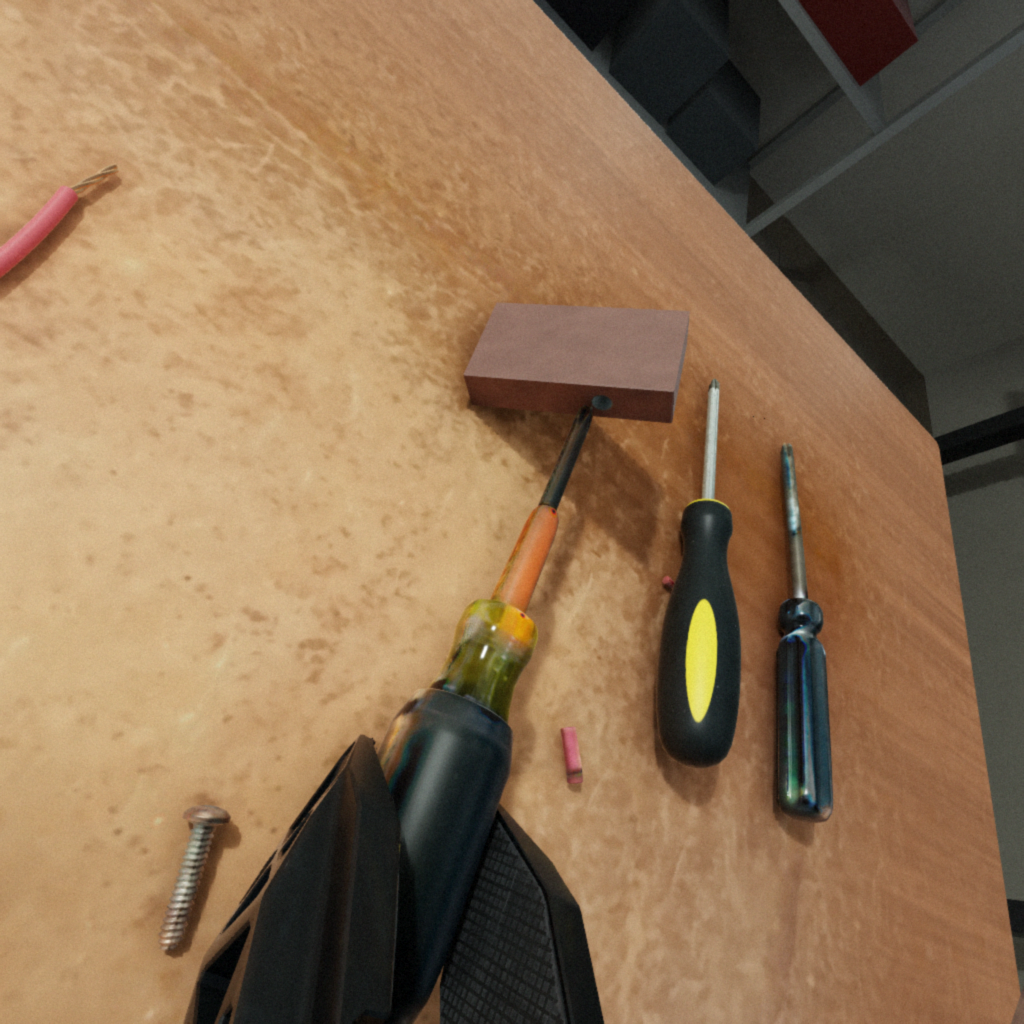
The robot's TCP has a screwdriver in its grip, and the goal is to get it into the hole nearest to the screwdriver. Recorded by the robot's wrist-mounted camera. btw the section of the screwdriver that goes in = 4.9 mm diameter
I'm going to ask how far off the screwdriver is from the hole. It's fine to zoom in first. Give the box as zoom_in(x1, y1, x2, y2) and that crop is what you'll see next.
zoom_in(520, 380, 650, 510)
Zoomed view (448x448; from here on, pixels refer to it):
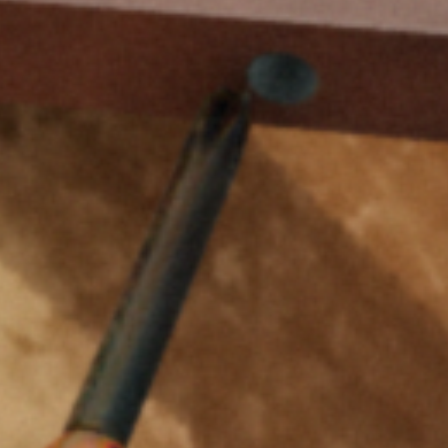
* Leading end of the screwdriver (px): (235, 97)
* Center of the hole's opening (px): (282, 78)
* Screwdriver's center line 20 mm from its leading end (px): (160, 276)
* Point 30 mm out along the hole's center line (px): (202, 366)
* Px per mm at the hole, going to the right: 12.5
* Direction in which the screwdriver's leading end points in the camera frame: [0.35, -0.77, 0.53]
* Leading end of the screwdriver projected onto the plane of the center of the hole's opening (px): (237, 89)
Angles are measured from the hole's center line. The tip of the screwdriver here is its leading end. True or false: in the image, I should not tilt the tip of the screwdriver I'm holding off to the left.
False
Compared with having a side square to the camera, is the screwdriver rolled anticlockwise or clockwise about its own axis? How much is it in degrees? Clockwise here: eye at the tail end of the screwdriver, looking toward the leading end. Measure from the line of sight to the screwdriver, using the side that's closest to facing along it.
19° anticlockwise
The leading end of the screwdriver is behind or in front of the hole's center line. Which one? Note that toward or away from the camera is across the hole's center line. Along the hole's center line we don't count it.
Behind
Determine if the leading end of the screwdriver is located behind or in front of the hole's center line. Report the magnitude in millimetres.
2 mm behind
